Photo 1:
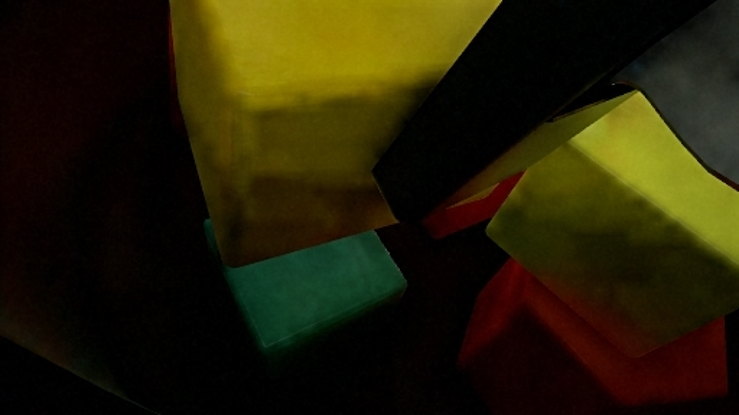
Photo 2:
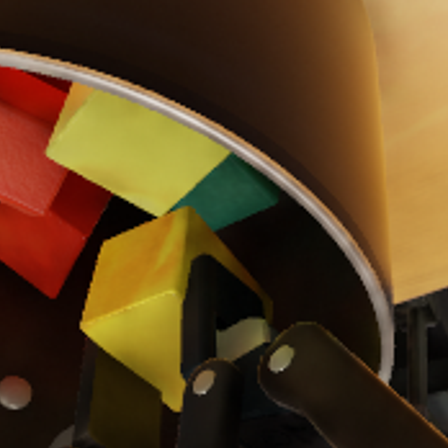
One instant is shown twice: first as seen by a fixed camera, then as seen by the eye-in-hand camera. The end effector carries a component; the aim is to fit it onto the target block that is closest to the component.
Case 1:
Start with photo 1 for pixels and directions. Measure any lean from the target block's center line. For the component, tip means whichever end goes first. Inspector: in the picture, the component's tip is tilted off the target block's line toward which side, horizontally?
Left

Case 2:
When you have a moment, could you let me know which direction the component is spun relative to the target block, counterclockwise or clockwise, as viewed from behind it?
Clockwise

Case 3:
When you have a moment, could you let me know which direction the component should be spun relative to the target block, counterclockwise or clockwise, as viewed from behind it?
Counterclockwise

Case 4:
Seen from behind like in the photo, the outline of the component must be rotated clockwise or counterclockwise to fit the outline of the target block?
counterclockwise

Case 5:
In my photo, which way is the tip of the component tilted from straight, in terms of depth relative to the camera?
Away from the camera

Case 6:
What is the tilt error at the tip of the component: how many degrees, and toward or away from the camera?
2° away from the camera

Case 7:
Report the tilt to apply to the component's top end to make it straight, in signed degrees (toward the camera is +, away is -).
-2°

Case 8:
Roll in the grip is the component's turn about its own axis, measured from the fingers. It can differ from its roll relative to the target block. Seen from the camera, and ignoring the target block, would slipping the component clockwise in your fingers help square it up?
No

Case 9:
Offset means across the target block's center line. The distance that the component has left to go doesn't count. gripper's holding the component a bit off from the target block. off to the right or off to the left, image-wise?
to the right

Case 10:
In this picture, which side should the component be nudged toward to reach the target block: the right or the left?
It should be nudged toward the left.

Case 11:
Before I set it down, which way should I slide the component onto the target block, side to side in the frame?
Left
